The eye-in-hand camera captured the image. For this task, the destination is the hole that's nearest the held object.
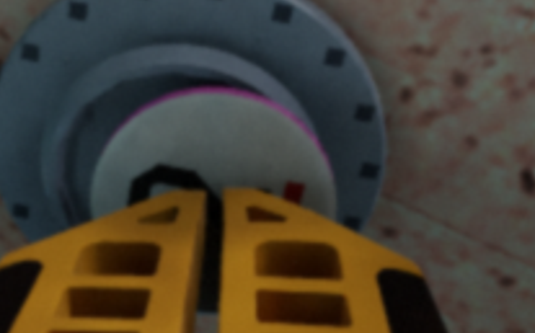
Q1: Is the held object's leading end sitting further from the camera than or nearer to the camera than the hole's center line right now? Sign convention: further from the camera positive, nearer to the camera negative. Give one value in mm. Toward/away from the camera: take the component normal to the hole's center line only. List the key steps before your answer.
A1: Leading end at (212, 201), hole at (177, 188)
Gap along the axis ≈ 6.8 mm
Pushed straight in, it lands at (215, 179)
Its miss has a component of 13.7 px nearer to the camera
Scale that way ≈ 4.9 px/mm
Offset = 13.7 / 4.9 = 2.8 mm
=> -2.8

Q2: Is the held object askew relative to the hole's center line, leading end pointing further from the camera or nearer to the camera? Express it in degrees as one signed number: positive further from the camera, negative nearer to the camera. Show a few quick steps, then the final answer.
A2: Leading end at (212, 201)
10 mm back along its center line: (209, 229)
If it were straight, that would be at (208, 236)
The difference has a component of 6.2 px nearer to the camera
At about 5.2 px/mm, that's 6.2 / 5.2 = 1.2 mm
Its rear end leans asin(1.2 / 10) = 7° that way, so its leading end points further from the camera
=> +7

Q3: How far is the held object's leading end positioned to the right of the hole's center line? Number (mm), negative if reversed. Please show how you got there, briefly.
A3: Leading end at (212, 201), hole at (177, 188)
Gap along the axis ≈ 6.8 mm
Pushed straight in, it lands at (215, 179)
Its miss has a component of 35.9 px to the right
Scale that way ≈ 5.78 px/mm
Offset = 35.9 / 5.78 = 6.2 mm
=> +6.2
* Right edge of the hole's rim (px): (299, 206)
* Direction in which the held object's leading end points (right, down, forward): [0.11, -0.50, 0.86]
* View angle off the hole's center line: 33°
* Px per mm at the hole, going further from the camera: 4.8
